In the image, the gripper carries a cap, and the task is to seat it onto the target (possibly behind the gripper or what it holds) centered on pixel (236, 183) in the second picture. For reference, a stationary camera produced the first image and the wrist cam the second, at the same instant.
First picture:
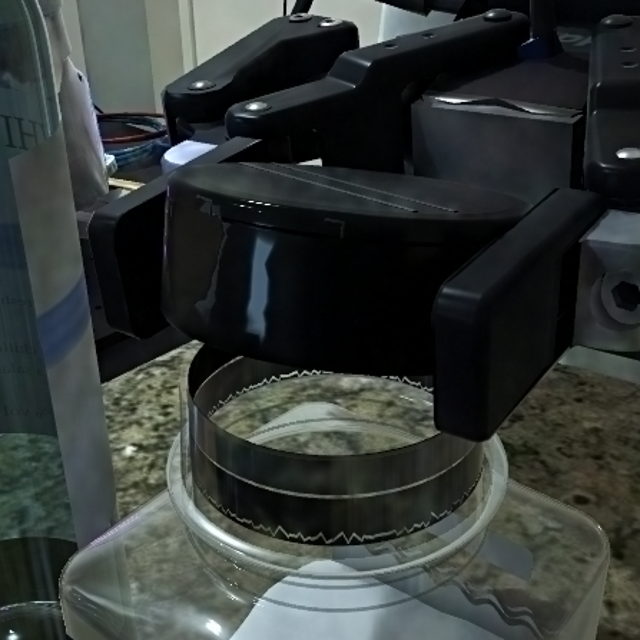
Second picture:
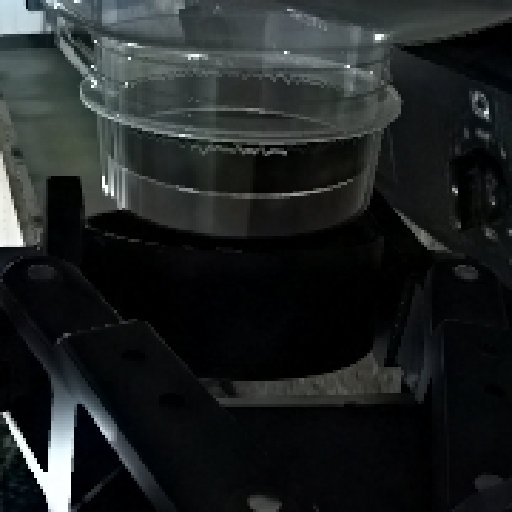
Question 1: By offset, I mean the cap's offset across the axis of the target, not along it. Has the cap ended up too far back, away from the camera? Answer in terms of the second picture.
No

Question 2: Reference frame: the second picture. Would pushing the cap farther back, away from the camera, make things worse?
No

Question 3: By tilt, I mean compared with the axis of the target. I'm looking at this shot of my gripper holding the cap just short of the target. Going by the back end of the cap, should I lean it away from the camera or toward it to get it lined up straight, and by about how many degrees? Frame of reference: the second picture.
Away from the camera, 15°

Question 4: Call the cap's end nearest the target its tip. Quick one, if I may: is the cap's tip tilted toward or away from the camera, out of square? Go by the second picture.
Away
